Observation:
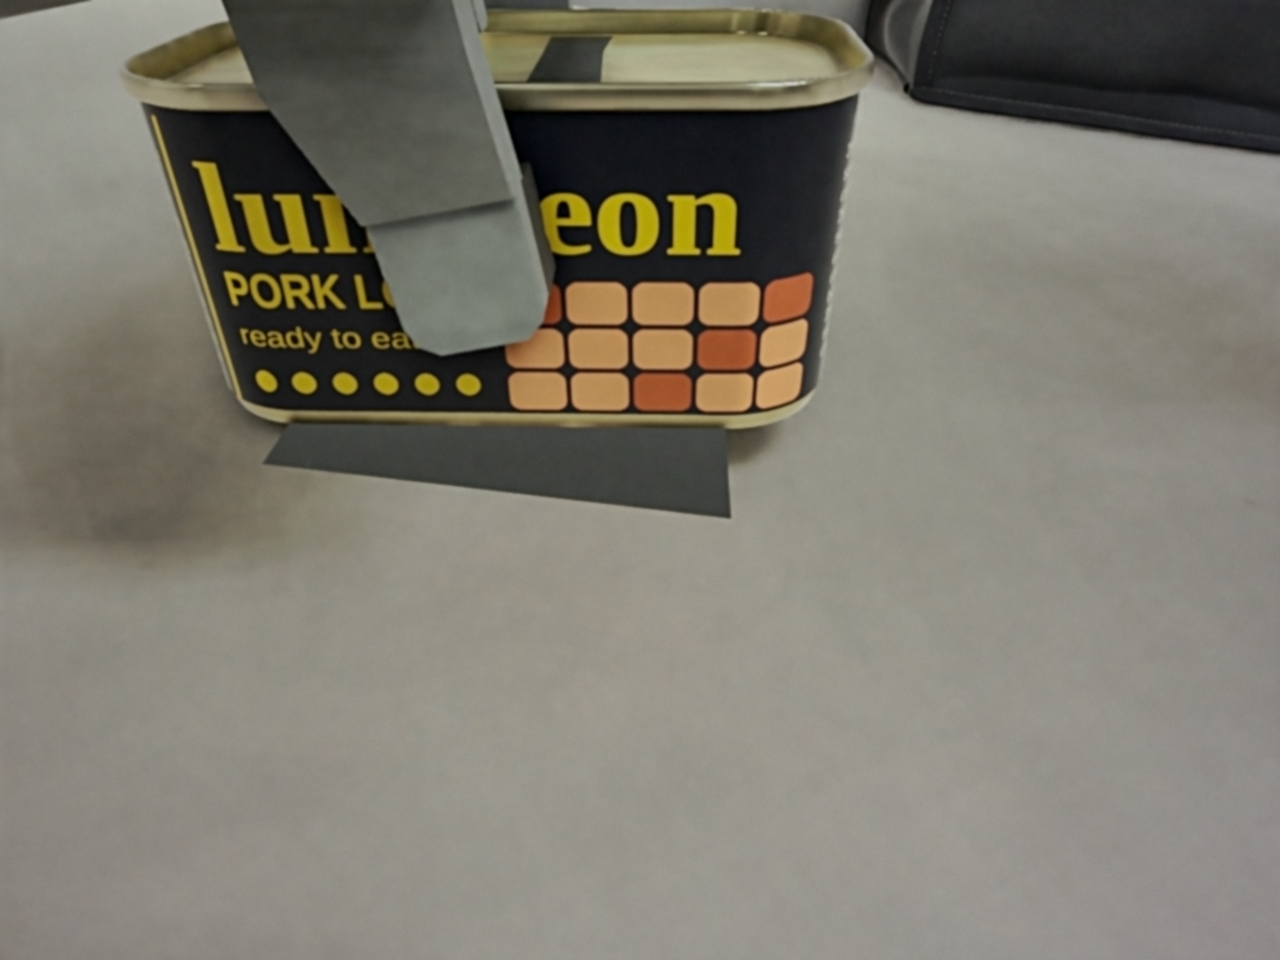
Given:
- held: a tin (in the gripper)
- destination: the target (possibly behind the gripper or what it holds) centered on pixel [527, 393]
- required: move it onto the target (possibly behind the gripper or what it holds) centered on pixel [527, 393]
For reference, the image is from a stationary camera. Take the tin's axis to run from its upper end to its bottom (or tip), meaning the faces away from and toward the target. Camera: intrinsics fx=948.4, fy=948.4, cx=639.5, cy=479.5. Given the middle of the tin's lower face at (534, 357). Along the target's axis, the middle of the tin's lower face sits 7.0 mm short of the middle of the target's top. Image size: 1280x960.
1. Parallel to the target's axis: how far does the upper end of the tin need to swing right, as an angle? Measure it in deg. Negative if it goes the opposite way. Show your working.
Bottom at (534, 357)
50 mm back along its center line: (508, 42)
If it were straight, that would be at (556, 46)
The difference has a component of 47.8 px left
At about 7.11 px/mm, that's 47.8 / 7.11 = 6.7 mm
Its upper end leans asin(6.7 / 50) = 8° that way, so its bottom points right
Answer: 8
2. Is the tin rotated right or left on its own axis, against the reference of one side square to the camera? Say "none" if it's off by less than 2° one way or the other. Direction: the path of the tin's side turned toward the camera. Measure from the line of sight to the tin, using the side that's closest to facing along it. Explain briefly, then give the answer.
Across its bottom, its midline runs from (267, 355) to (805, 360)
Square to the camera, that would run from (255, 376) to (797, 340)
So it's rolled about 9° left
Answer: Left
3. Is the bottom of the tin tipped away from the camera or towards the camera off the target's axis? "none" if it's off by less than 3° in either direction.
none
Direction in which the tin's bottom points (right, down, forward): [0.01, 0.82, 0.57]
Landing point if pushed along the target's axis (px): (531, 393)
